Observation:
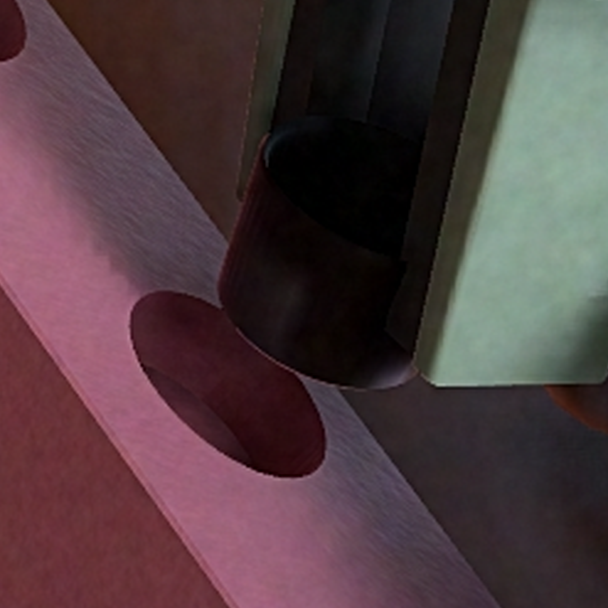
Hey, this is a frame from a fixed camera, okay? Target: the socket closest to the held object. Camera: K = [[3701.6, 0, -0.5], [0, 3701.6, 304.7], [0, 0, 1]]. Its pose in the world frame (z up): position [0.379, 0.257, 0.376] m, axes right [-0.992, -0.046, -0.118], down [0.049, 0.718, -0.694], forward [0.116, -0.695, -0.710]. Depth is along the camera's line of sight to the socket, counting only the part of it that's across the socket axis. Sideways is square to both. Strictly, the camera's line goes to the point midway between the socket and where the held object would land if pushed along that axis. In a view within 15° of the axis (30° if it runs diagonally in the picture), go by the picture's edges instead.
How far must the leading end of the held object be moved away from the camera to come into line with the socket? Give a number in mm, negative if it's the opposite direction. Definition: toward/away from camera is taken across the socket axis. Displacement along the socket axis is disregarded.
-4
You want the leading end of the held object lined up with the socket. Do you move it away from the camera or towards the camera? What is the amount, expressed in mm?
towards, 4 mm
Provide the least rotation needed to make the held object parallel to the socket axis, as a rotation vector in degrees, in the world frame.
[-1, -16, -4]
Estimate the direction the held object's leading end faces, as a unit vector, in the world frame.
[0.42, 0.21, -0.88]
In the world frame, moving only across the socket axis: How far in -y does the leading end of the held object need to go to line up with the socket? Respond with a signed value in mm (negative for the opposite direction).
-2
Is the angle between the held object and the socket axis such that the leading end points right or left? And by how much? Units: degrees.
right, 16°
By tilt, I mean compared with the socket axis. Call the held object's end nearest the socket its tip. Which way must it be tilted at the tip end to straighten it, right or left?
left
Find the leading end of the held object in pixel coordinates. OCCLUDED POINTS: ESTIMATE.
(317, 326)
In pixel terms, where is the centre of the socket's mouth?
(228, 383)
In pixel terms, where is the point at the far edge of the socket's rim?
(267, 342)
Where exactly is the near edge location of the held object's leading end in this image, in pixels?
(279, 371)
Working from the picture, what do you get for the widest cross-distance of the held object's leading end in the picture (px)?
222 px
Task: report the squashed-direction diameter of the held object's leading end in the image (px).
111 px
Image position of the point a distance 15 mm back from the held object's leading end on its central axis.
(366, 221)
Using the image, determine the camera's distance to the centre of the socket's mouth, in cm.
42.5 cm
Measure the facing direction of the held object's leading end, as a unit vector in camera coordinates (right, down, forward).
[-0.32, 0.79, 0.53]
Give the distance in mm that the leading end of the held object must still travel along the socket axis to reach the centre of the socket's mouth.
11 mm
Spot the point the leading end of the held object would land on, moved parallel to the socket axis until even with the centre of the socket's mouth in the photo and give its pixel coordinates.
(259, 387)
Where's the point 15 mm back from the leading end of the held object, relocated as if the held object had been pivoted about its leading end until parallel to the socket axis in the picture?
(399, 238)
